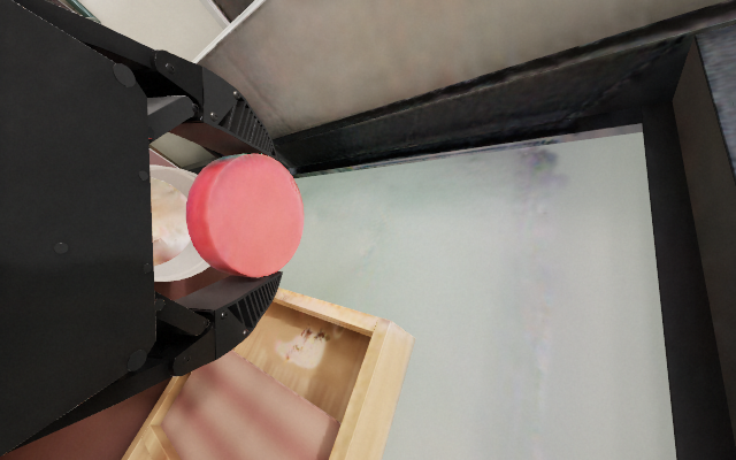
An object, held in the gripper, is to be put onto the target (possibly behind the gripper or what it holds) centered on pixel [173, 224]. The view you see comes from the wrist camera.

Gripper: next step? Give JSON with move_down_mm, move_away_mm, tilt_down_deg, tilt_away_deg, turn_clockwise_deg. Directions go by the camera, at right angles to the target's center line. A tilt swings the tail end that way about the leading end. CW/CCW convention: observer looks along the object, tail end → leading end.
{"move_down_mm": 6.5, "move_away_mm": -31.6, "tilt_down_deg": 1, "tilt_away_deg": -14, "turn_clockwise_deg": 0}
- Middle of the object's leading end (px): [247, 216]
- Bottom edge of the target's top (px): [172, 281]
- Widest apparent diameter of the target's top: 140 px
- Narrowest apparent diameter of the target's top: 114 px
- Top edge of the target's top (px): [175, 167]
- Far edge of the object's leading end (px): [287, 218]
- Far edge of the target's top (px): [232, 225]
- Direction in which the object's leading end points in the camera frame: [-0.91, -0.02, 0.41]
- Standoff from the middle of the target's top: 20 mm
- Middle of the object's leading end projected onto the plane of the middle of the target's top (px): [231, 215]
